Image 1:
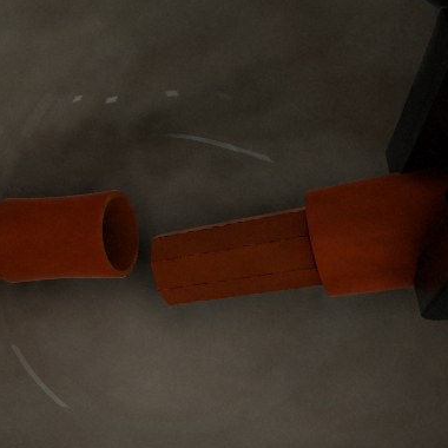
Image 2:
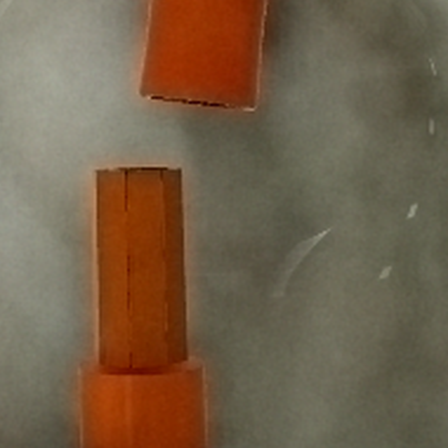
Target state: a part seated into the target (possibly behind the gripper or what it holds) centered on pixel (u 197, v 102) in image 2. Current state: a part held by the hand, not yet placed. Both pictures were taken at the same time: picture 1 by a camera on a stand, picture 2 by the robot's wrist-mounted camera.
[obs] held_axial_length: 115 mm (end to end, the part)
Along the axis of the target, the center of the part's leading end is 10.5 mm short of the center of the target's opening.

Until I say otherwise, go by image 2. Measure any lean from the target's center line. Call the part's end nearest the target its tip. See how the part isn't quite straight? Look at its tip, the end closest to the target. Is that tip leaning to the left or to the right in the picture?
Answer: Left
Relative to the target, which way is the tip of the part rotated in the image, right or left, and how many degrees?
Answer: Left, 8 degrees
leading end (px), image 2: [135, 168]
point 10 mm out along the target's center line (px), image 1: [167, 231]
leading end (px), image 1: [164, 269]
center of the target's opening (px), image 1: [120, 233]
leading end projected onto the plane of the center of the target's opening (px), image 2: [144, 96]
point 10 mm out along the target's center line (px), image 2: [190, 171]
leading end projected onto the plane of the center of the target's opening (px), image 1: [114, 270]
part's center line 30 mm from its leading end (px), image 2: [141, 385]
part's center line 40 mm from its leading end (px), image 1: [408, 229]
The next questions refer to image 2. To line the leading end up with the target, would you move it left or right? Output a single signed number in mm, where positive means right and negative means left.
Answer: 7.9
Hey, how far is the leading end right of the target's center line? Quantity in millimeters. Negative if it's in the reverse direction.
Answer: -7.9
